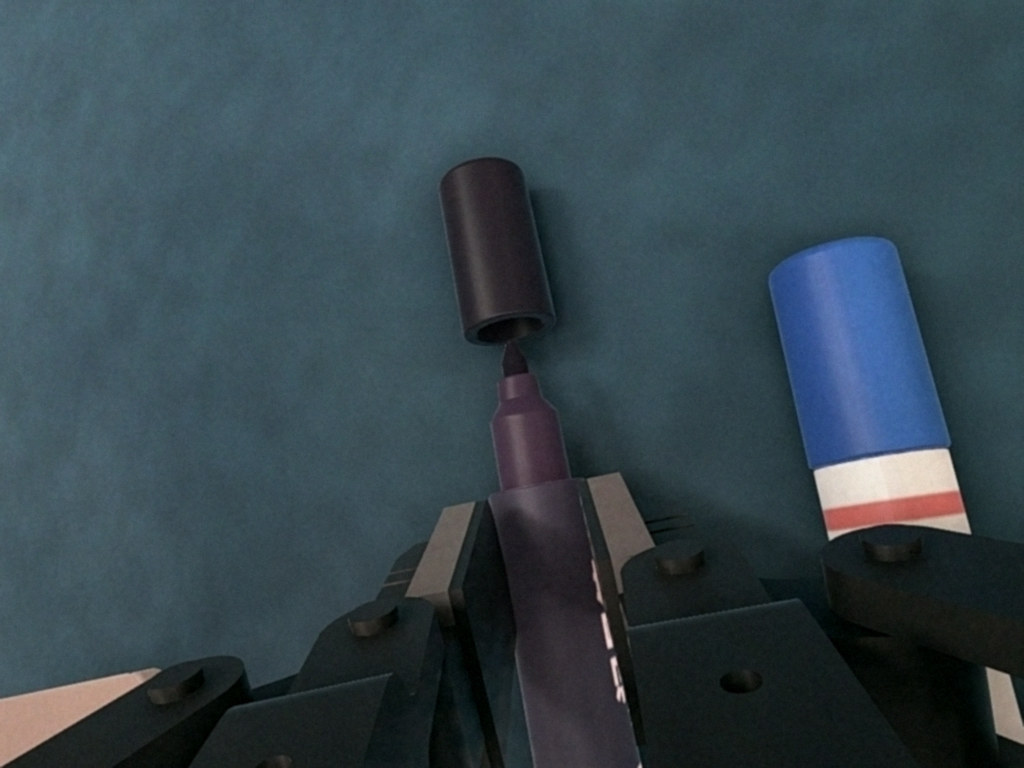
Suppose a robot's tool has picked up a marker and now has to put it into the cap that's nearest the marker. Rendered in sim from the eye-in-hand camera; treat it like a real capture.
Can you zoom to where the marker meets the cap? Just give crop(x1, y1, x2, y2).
crop(320, 190, 660, 530)
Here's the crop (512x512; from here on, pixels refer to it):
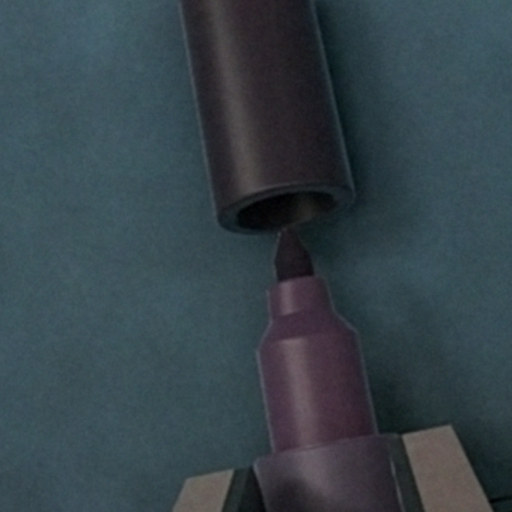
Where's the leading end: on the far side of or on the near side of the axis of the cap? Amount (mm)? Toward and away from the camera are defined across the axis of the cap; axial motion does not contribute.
7.8 mm to the near side
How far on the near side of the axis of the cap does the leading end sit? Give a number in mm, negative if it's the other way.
7.8
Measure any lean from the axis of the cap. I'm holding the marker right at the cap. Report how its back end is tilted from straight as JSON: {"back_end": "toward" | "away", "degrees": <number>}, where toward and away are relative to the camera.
{"back_end": "away", "degrees": 4}
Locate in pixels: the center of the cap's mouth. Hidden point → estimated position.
(285, 211)
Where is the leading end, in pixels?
(286, 229)
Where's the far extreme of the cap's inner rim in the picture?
(288, 226)
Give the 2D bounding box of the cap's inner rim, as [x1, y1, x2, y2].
[236, 191, 335, 229]
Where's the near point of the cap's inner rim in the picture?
(282, 194)
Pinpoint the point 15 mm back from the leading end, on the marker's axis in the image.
(309, 355)
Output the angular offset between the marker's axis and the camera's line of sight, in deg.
76
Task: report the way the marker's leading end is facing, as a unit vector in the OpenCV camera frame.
[-0.17, -0.97, 0.19]
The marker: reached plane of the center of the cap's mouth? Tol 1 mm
no
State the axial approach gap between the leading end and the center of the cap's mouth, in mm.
4.9
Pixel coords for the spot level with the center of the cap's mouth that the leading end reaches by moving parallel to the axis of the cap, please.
(279, 190)
